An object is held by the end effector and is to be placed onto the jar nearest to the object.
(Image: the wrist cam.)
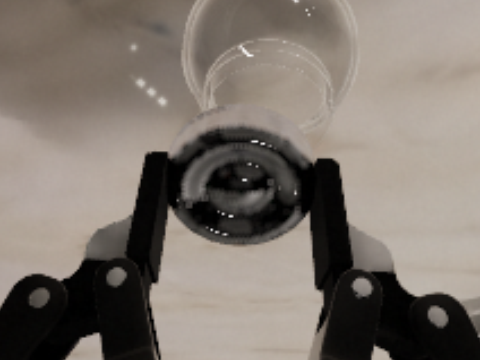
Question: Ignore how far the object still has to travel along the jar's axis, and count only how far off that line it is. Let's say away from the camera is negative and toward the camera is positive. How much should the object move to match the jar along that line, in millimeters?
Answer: +15.2 mm
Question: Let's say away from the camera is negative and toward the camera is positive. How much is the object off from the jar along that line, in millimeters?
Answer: -15.2 mm
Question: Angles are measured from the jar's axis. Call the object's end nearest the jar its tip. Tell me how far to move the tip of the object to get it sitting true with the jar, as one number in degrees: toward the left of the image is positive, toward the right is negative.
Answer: -4°
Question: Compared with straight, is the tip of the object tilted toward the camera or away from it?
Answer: The tip is tilted 9° away from the camera.
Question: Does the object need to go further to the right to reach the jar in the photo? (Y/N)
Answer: Y
